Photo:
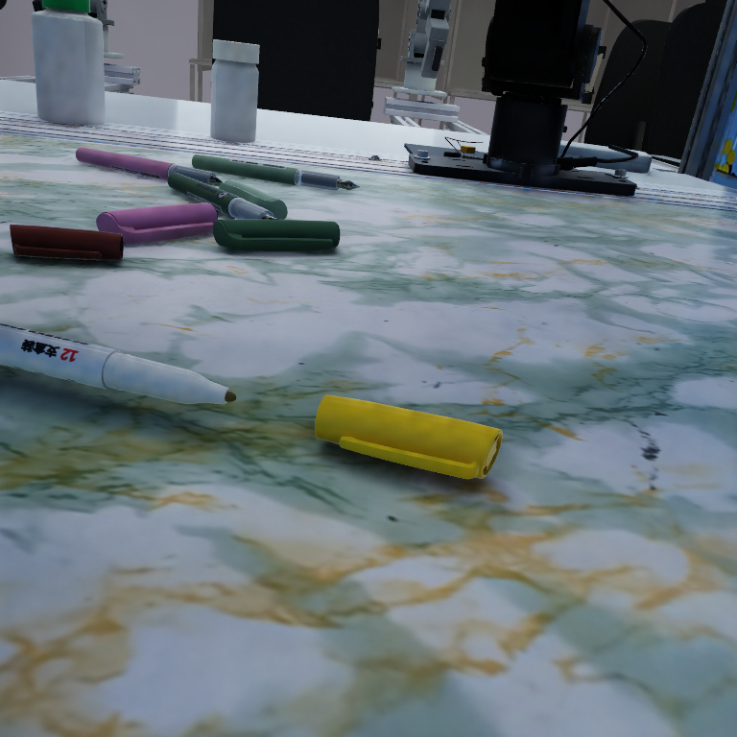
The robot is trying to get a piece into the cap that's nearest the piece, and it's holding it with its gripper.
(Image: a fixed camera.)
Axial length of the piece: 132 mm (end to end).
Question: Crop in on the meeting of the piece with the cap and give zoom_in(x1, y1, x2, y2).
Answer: zoom_in(90, 270, 370, 550)
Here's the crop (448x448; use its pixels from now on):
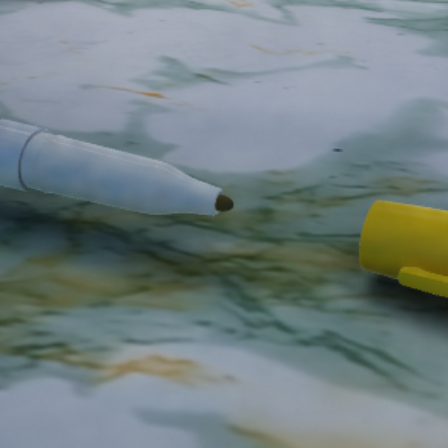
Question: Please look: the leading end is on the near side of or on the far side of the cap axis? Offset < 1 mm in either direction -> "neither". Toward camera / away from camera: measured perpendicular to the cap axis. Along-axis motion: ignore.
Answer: near side
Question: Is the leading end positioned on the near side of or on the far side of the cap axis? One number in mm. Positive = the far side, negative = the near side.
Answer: -6
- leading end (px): (233, 205)
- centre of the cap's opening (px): (370, 234)
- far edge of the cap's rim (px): (378, 236)
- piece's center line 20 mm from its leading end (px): (111, 177)
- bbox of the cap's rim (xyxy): [359, 203, 380, 265]
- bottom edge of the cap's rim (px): (363, 265)
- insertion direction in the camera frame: [0.96, 0.20, -0.21]
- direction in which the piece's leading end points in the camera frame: [0.96, 0.20, -0.21]
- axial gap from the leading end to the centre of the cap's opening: 20 mm
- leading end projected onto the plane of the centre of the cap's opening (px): (359, 234)
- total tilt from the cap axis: 0 degrees
